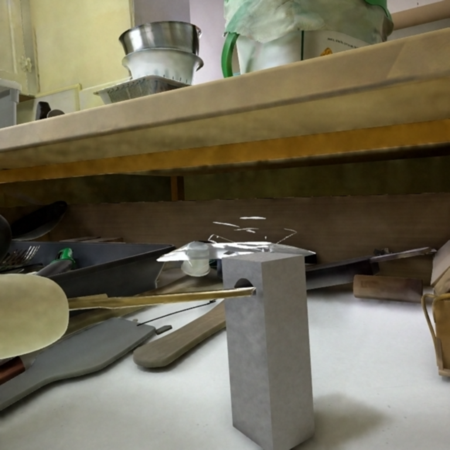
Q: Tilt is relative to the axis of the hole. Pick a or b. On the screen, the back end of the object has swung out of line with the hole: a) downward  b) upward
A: b
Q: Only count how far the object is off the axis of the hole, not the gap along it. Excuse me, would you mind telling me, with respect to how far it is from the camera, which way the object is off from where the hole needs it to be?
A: Too near the camera
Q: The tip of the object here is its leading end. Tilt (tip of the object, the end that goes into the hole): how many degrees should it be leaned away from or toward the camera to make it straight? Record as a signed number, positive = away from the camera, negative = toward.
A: -5°
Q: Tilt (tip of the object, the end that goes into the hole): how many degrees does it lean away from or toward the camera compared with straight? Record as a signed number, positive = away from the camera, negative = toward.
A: 5°
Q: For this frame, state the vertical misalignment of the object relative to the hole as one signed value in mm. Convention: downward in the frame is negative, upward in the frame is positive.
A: -1.2 mm
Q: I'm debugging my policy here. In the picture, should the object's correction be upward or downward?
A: Upward
